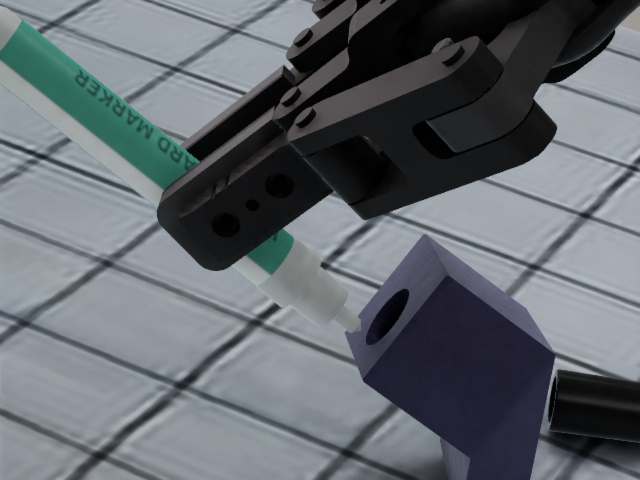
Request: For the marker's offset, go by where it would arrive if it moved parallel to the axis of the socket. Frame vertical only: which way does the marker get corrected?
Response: Toward the top
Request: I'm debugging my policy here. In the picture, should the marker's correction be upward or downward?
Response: Upward
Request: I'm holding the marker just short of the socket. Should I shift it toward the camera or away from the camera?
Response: I should shift it toward the camera.
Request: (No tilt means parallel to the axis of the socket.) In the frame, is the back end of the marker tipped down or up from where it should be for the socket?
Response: up
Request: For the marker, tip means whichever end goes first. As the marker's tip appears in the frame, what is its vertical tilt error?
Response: Tip tilted down
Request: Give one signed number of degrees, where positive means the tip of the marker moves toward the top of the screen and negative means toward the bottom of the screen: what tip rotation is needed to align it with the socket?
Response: 2.6
